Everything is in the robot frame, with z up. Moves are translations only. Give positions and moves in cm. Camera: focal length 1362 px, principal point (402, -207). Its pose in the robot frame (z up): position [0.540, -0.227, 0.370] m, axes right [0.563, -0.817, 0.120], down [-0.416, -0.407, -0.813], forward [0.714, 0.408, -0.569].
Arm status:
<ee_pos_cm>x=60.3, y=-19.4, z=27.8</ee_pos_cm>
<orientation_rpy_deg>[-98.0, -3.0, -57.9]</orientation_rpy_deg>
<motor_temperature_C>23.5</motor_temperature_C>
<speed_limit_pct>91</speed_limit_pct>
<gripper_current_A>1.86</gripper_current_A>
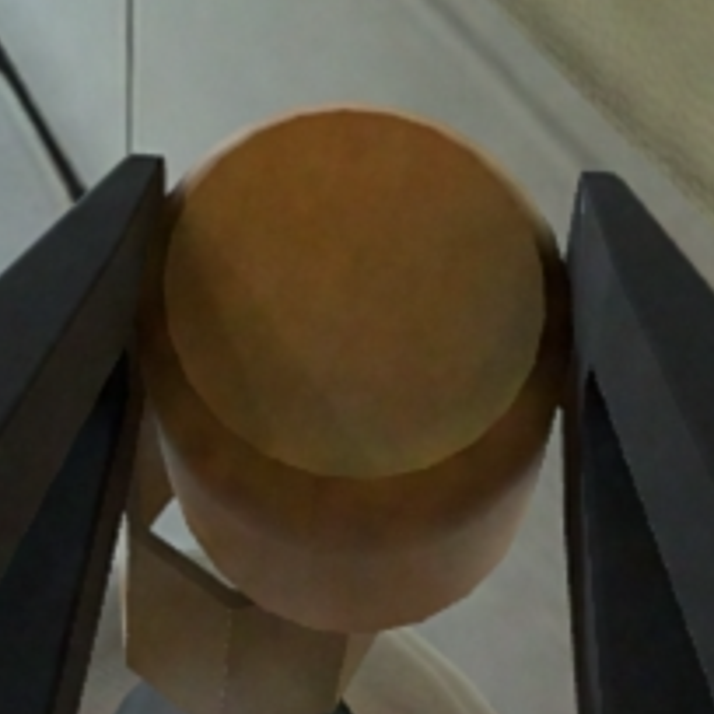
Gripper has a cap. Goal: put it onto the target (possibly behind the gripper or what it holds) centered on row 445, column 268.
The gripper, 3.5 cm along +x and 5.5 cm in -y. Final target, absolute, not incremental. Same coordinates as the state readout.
x=63.8, y=-24.9, z=27.8
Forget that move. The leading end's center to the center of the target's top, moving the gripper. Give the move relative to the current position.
x=-0.4, y=0.6, z=-0.5
